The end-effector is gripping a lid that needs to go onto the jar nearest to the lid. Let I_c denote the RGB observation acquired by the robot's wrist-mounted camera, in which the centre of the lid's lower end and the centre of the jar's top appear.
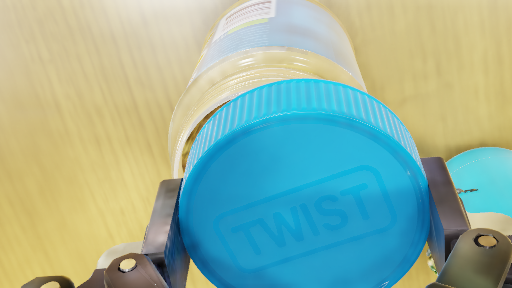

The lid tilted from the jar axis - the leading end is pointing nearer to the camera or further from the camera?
Nearer
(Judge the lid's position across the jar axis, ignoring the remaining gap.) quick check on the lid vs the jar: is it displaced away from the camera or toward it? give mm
toward the camera, 0.8 mm
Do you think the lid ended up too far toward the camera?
Yes
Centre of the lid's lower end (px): (302, 185)
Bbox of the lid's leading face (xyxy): [185, 77, 420, 275]
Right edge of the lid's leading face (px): (420, 184)
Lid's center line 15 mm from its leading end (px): (303, 214)
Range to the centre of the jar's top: 19.5 cm
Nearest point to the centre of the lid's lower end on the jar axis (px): (273, 188)
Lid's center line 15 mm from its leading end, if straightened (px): (303, 211)
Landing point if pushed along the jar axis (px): (301, 179)
